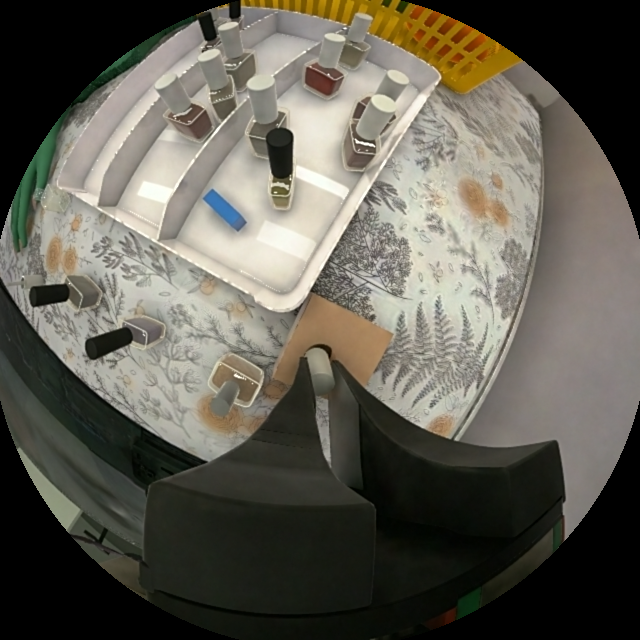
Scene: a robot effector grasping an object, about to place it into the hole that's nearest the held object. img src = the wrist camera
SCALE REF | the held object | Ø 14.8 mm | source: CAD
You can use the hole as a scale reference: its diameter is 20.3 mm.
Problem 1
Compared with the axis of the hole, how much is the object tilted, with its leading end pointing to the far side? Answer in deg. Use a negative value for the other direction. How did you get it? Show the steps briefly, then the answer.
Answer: If it were straight, the object would be seen about 21° from end-on
It's seen about 28° from end-on
Its back end leans 28 - 21 = 7° to the far side, so its leading end points to the near side
Final answer: -7
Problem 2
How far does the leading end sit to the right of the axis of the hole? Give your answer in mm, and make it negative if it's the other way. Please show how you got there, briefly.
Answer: Leading end at (315, 358), hole at (319, 359)
Gap along the axis ≈ 1.3 mm
Pushed straight in, it lands at (315, 358)
Its miss has a component of 3.3 px left
Scale that way ≈ 1.61 px/mm
Offset = 3.3 / 1.61 = 2.0 mm
Final answer: -2.0
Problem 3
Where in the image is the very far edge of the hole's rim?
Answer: (324, 373)
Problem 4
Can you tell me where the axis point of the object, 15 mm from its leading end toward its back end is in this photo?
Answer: (318, 371)
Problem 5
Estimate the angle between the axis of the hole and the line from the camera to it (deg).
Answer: 21 degrees
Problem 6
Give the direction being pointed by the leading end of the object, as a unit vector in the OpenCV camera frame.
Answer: [-0.09, -0.31, 0.94]
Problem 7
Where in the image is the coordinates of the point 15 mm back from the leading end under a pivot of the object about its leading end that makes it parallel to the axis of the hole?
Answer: (318, 367)
